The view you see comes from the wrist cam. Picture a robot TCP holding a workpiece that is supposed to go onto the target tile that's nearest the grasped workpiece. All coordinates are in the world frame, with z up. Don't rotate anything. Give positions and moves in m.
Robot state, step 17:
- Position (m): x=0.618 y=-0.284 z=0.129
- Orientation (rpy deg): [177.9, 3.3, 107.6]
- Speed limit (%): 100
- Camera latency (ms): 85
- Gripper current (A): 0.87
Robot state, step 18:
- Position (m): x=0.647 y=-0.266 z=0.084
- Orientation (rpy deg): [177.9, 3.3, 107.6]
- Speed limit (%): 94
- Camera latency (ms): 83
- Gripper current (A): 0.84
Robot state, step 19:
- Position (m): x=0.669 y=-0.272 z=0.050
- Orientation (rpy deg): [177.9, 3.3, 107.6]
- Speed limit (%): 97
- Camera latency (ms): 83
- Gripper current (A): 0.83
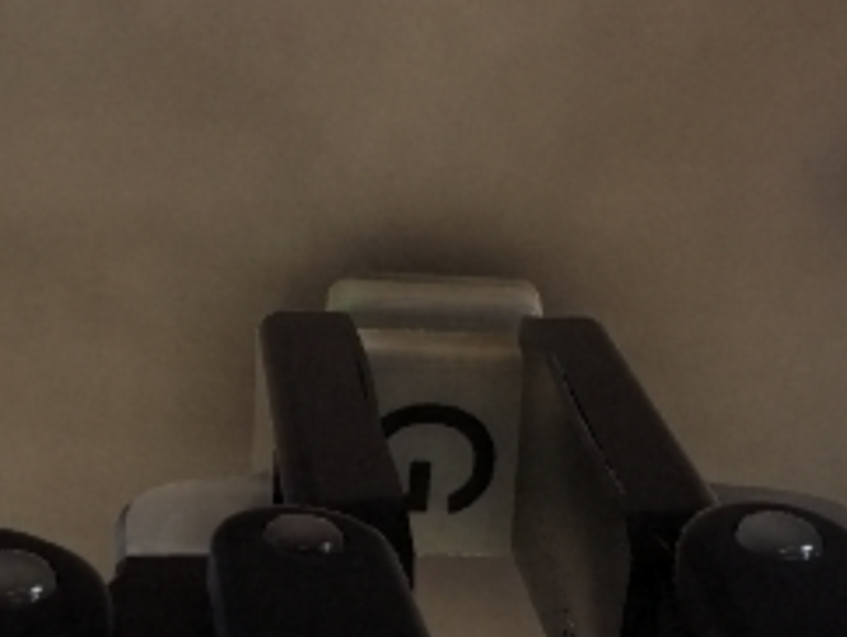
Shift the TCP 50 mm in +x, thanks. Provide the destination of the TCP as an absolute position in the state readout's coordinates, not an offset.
x=0.719 y=-0.272 z=0.050
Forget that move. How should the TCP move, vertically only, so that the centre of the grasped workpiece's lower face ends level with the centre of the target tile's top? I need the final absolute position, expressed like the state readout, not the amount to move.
x=0.669 y=-0.272 z=0.042
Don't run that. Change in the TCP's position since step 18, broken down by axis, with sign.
x=0.022 y=-0.006 z=-0.034
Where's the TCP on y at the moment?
-0.272
